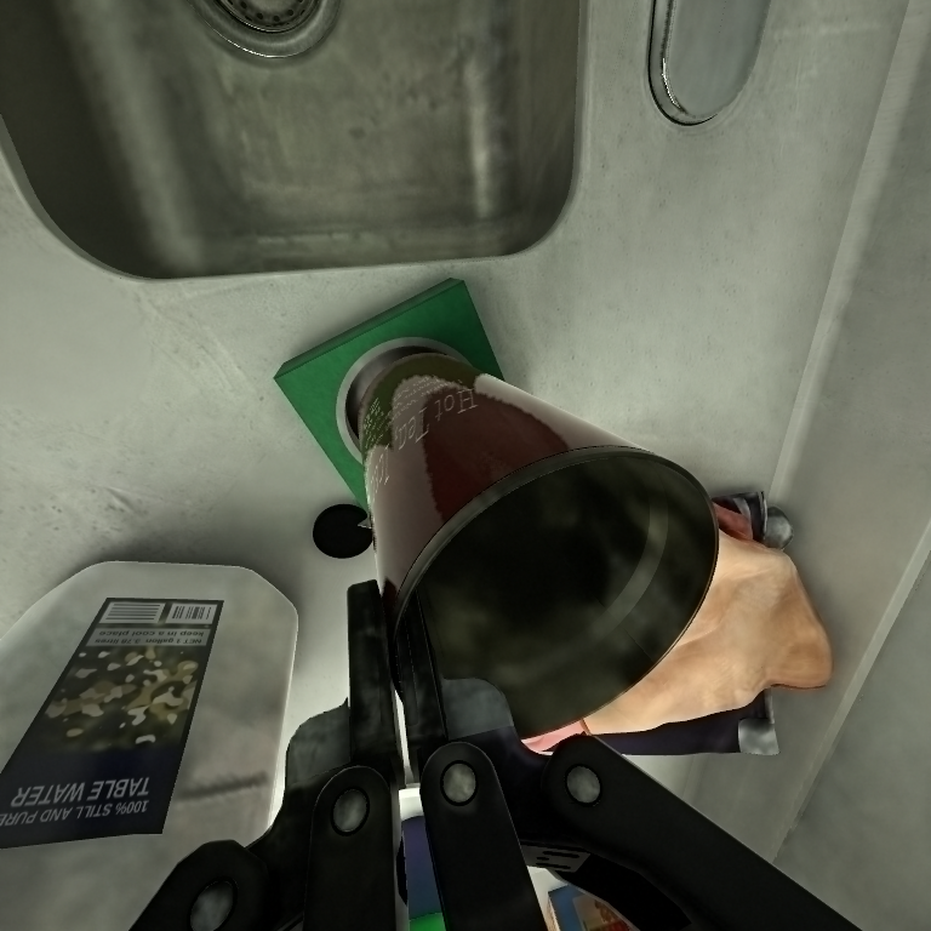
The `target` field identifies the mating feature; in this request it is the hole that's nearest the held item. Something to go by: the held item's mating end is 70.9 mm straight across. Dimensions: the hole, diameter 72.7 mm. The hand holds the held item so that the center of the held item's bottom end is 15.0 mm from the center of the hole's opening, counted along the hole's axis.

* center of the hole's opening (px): (414, 414)
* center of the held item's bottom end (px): (425, 420)
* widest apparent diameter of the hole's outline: 134 px
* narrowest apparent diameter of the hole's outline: 127 px
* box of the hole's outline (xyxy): [344, 345, 478, 474]
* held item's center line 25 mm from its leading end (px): (438, 438)
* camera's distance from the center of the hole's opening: 24.0 cm
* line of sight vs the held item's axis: 24.3°
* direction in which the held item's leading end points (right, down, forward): [-0.32, -0.42, 0.85]
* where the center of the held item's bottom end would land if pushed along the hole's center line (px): (421, 411)
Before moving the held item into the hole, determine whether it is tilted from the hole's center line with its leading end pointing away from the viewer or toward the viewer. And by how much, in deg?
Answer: toward, 3.0°
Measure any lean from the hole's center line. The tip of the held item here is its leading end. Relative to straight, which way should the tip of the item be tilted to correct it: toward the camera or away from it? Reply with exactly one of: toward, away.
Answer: away
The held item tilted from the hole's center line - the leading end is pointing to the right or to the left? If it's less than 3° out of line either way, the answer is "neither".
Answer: left
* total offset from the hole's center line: 4.5 mm
